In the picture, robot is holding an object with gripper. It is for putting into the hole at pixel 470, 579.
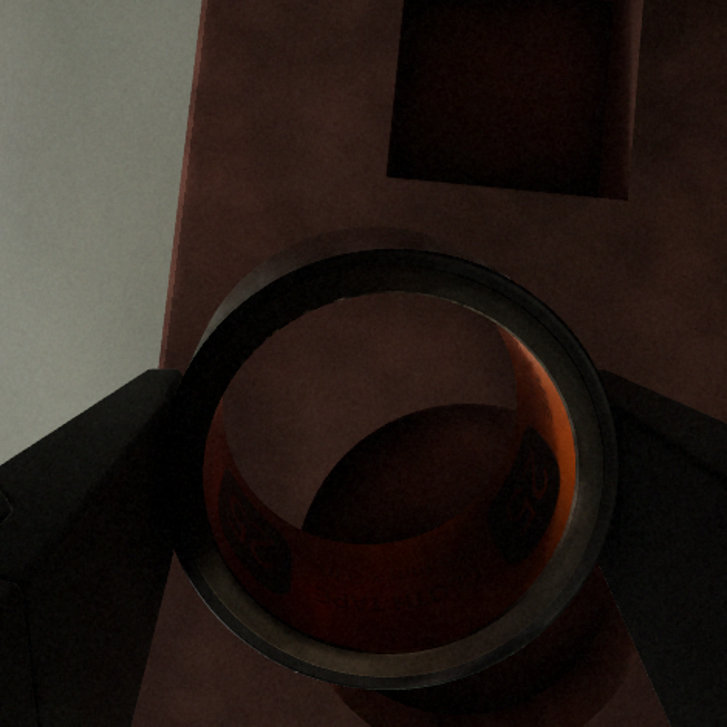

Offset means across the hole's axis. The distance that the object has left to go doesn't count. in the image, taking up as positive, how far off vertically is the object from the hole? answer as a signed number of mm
+27 mm

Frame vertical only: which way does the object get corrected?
Toward the bottom

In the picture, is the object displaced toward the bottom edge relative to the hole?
No

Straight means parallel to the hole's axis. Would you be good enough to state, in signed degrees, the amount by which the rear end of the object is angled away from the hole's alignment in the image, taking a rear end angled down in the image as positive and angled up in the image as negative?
+10.7°

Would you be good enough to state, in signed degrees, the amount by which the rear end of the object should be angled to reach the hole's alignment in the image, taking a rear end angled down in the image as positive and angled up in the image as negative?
-10.7°

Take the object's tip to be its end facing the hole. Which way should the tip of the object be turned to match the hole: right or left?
Right

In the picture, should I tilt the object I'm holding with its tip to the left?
No

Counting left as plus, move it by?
-16 mm

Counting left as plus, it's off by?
16 mm

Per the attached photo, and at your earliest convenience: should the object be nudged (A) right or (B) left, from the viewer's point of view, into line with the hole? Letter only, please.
A
